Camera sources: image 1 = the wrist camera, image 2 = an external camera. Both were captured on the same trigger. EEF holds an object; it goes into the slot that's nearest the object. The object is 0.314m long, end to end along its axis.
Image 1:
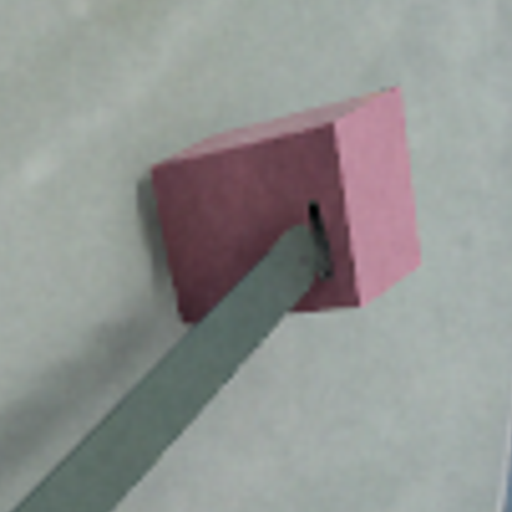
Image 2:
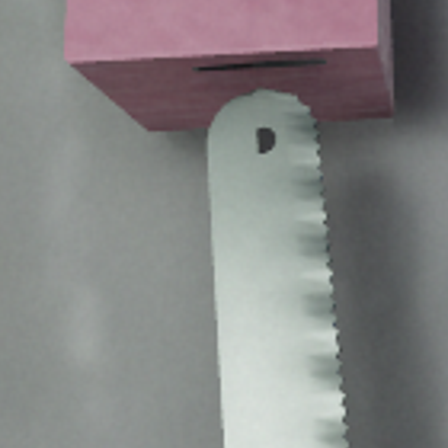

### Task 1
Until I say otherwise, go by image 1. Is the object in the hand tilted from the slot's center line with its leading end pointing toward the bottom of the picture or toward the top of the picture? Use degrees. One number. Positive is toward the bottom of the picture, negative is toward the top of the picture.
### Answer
-8
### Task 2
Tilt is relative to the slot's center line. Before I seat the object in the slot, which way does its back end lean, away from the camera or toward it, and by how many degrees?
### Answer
Toward the camera, by 4 degrees.
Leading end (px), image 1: (313, 245)
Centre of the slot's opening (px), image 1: (321, 240)
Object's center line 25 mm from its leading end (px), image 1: (256, 306)
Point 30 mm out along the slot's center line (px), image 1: (226, 301)
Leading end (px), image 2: (259, 89)
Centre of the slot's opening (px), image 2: (259, 64)
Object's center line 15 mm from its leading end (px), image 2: (270, 224)
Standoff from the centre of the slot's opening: 2.7 mm
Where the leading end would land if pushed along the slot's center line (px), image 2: (259, 64)
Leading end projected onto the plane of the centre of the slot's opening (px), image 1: (321, 240)
